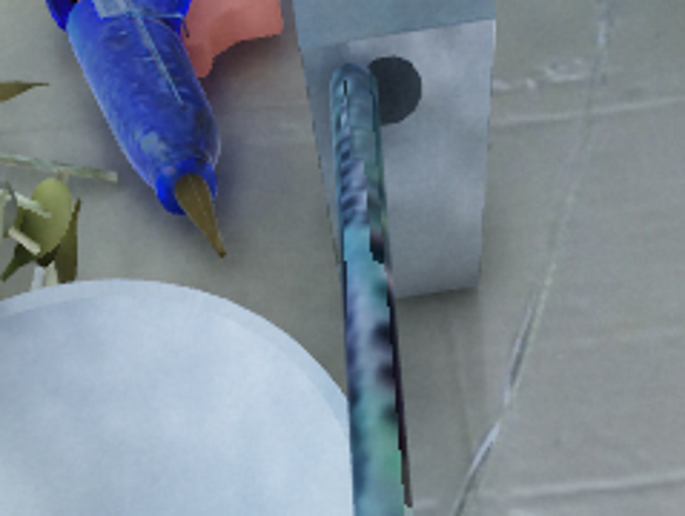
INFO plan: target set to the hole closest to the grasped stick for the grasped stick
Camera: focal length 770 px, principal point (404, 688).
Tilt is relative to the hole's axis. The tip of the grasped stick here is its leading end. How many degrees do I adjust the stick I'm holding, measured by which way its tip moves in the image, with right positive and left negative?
-3.5°
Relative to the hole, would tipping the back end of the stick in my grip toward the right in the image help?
Yes
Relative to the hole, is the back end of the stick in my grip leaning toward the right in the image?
No
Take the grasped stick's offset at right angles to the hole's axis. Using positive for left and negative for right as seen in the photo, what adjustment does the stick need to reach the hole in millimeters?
-7.2 mm
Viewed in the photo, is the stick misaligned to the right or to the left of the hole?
Left
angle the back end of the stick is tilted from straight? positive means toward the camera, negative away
+2.7°
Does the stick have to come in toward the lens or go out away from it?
out
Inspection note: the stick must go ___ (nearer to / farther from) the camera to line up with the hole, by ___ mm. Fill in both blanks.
Farther from, 3.1 mm
